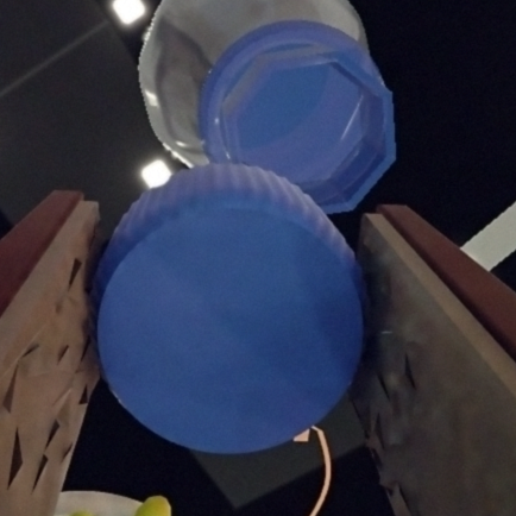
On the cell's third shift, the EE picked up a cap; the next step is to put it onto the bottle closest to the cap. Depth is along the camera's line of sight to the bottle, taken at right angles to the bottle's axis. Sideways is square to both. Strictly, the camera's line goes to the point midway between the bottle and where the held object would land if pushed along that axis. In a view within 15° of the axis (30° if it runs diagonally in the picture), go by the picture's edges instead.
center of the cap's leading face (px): (223, 277)
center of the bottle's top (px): (312, 139)
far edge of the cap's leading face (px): (266, 376)
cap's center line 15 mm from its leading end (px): (229, 332)
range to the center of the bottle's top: 8.3 cm
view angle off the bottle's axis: 17°
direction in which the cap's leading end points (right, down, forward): [0.00, -0.20, 0.98]
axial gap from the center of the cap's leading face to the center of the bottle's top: 12 mm
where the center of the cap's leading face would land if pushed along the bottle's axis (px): (219, 241)
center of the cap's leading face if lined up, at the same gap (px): (332, 160)
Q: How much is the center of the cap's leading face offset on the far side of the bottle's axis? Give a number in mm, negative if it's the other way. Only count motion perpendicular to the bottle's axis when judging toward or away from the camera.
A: 9
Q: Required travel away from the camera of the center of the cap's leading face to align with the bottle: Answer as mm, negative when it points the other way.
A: -9
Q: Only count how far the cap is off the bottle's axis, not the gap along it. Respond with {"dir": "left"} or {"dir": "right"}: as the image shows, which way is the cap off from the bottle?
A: {"dir": "left"}
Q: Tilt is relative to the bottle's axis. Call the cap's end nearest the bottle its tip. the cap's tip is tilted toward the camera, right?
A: no
